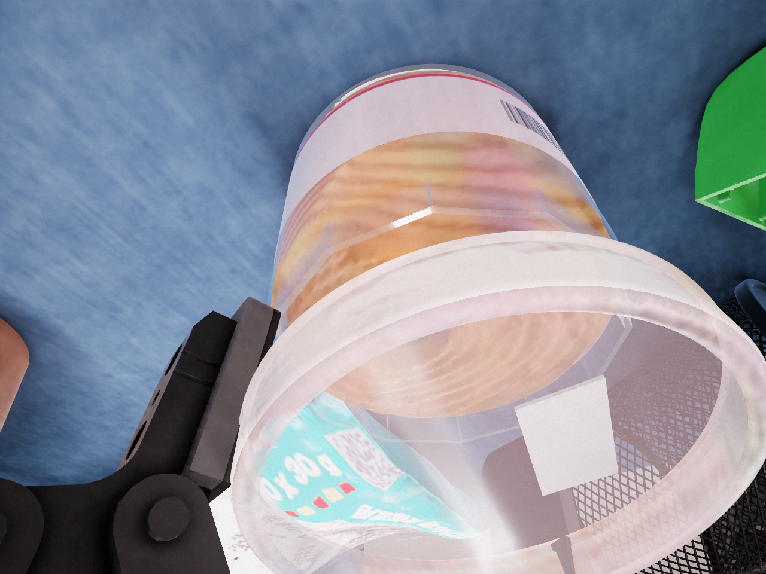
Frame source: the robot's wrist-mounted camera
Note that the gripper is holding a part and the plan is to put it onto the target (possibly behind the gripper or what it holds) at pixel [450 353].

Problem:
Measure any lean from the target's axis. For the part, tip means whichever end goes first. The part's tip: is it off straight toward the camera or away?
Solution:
Away, by 7.1°.
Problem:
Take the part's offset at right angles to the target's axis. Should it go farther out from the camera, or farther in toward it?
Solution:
Farther out from the camera, 4 mm.
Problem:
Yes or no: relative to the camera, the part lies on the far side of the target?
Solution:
No
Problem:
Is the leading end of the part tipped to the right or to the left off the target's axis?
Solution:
Left
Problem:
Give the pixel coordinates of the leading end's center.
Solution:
(484, 442)
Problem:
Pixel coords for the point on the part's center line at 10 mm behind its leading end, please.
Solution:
(499, 493)
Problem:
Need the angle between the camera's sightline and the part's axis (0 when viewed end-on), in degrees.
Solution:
54.3
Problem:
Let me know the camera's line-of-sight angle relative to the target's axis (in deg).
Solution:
51.1
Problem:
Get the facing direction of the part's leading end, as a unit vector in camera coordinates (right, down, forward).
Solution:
[-0.08, -0.57, 0.82]
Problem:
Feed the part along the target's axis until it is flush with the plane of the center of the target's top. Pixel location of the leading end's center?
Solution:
(463, 338)
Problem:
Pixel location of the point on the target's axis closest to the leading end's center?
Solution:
(468, 455)
